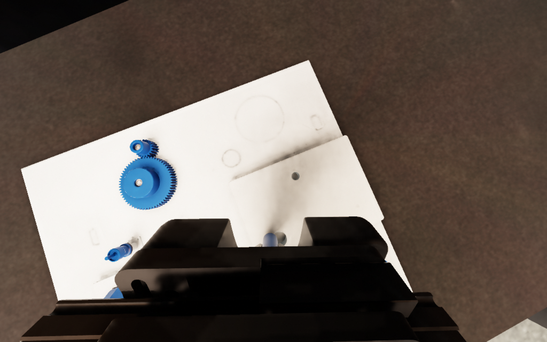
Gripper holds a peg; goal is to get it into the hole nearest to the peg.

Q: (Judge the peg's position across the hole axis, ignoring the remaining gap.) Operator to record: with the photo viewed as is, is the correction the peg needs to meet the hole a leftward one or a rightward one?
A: Rightward

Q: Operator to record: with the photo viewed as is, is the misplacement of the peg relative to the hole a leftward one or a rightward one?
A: Leftward
